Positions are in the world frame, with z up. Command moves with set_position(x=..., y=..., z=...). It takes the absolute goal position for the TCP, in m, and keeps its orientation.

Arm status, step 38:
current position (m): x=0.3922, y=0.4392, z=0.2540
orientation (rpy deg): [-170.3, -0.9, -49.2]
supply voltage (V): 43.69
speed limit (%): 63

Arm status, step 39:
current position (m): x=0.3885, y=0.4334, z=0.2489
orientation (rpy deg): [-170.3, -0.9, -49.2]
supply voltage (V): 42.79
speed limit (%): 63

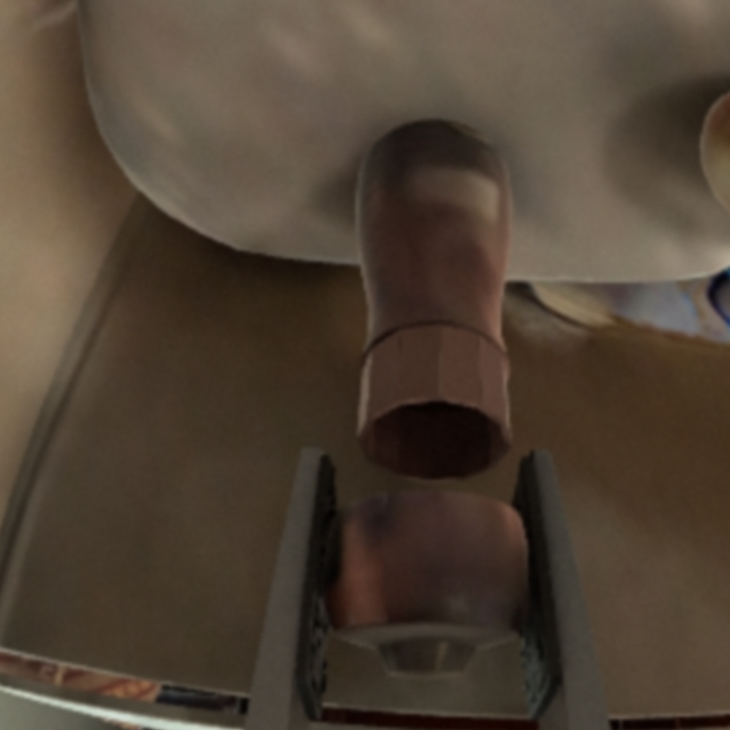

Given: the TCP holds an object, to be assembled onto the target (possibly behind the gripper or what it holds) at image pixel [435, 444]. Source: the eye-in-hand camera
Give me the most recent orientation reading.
[-170.3, -0.9, -49.2]
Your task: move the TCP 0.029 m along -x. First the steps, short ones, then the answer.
Now at x=0.3885, y=0.4334, z=0.2489
Move by x=-0.0290, y=0.0000, z=0.0000
x: 0.3885 - 0.0290 = 0.3595
y: 0.4334 + 0.0000 = 0.4334
z: 0.2489 + 0.0000 = 0.2489
Answer: set_position(x=0.3595, y=0.4334, z=0.2489)
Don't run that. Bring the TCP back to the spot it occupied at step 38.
set_position(x=0.3922, y=0.4392, z=0.2540)
